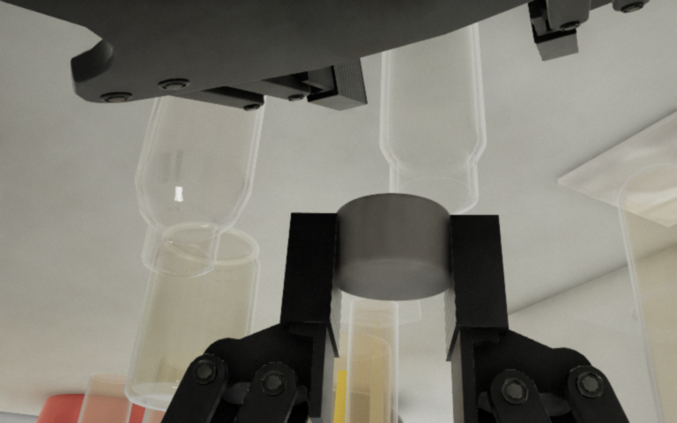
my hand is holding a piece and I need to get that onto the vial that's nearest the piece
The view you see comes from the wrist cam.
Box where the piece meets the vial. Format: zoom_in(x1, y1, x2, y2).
zoom_in(220, 30, 540, 350)
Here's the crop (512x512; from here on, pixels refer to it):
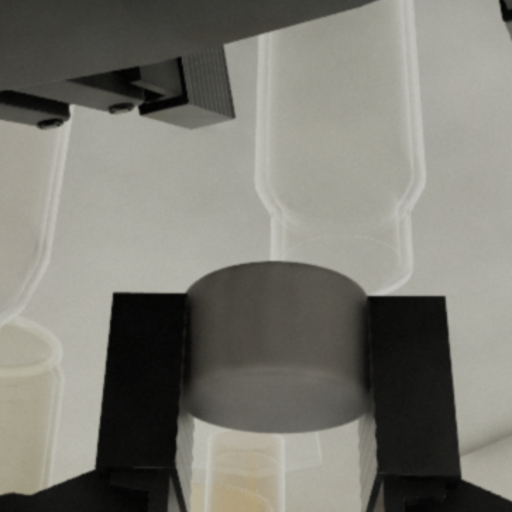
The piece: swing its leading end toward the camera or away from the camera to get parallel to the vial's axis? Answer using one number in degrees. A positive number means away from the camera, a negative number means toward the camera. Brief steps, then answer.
If it were straight, the piece would be seen about 62° from end-on
It's seen about 65° from end-on
Its rear end leans 65 - 62 = 3° away from the camera, so its leading end points toward the camera
Answer: 3
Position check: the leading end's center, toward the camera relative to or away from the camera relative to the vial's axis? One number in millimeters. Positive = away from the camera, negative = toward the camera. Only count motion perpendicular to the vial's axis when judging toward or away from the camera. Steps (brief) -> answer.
Leading end at (275, 301), vial at (342, 280)
Gap along the axis ≈ 4.7 mm
Pushed straight on, it lands at (275, 264)
Its miss has a component of 17.1 px toward the camera
Scale that way ≈ 4.36 px/mm
Offset = 17.1 / 4.36 = 3.9 mm
Answer: -3.9
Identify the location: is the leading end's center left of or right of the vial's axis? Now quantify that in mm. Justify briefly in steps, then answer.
Leading end at (275, 301), vial at (342, 280)
Gap along the axis ≈ 4.7 mm
Pushed straight on, it lands at (275, 264)
Its miss has a component of 66.4 px left
Scale that way ≈ 8.91 px/mm
Offset = 66.4 / 8.91 = 7.5 mm
Answer: left, 7.5 mm
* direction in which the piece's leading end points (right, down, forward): [0.05, -0.90, 0.43]
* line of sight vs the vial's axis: 61°
